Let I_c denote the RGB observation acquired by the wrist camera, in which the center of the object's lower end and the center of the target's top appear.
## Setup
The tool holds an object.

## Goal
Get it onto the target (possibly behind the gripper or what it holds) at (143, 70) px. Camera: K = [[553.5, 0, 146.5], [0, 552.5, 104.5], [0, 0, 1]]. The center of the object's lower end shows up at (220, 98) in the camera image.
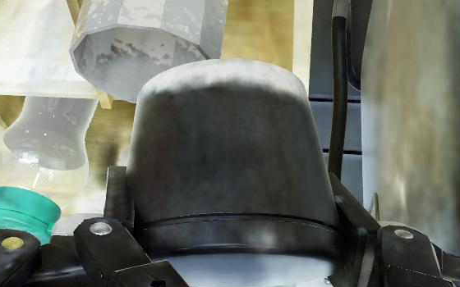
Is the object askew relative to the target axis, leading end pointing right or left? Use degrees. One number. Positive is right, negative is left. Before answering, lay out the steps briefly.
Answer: Leading end at (220, 98)
50 mm back along its center line: (227, 267)
If it were straight, that would be at (199, 263)
The difference has a component of 28.8 px right
At about 3.83 px/mm, that's 28.8 / 3.83 = 7.5 mm
Its tail end leans asin(7.5 / 50) = 9° that way, so its leading end points left
So: -9

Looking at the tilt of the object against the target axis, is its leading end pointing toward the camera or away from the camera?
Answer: Toward

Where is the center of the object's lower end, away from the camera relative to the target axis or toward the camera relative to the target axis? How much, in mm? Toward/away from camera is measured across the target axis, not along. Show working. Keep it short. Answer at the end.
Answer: Leading end at (220, 98), target at (143, 70)
Gap along the axis ≈ 9.5 mm
Pushed straight on, it lands at (223, 71)
Its miss has a component of 11.3 px toward the camera
Scale that way ≈ 1.64 px/mm
Offset = 11.3 / 1.64 = 6.9 mm
So: Toward, 6.9 mm

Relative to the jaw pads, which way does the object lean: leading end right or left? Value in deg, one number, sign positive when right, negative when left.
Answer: 1

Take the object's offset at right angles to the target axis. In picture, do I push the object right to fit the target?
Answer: No

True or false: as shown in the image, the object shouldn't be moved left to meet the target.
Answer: False
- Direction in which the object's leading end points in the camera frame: [0.02, -0.90, 0.43]
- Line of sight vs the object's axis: 64°
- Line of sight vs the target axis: 59°
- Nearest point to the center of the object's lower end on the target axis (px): (138, 95)
